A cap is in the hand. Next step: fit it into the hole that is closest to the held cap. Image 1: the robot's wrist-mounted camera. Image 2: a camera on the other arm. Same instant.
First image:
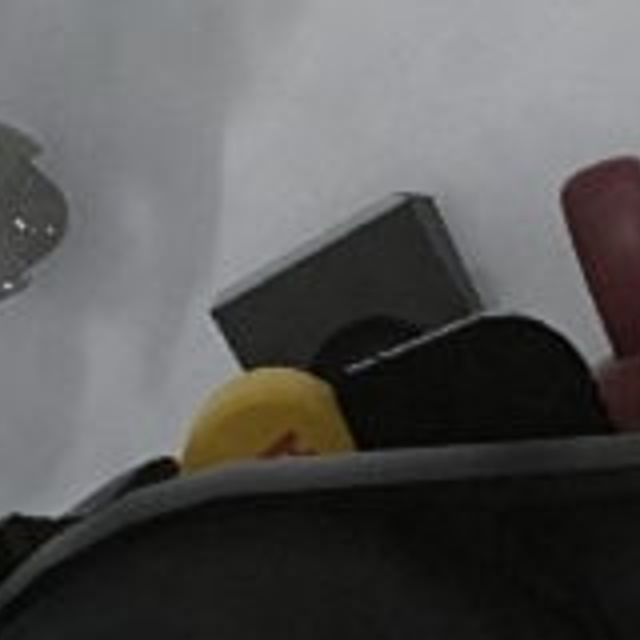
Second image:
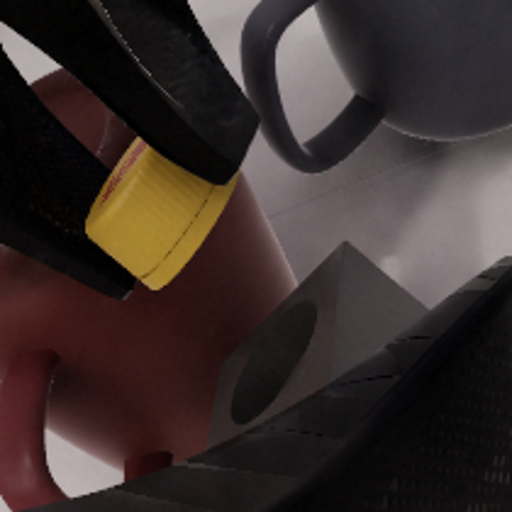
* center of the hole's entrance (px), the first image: (380, 391)
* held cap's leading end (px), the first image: (275, 455)
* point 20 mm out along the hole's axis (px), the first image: (390, 418)
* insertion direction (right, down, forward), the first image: [-0.03, -0.01, 1.00]
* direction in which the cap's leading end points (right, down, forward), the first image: [-0.03, 0.03, 1.00]
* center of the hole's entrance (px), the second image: (272, 361)
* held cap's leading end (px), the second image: (194, 222)
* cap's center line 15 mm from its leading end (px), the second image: (136, 173)
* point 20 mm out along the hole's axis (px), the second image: (202, 305)
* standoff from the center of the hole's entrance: 35.2 mm
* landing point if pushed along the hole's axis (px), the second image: (326, 331)
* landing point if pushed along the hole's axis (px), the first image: (278, 401)
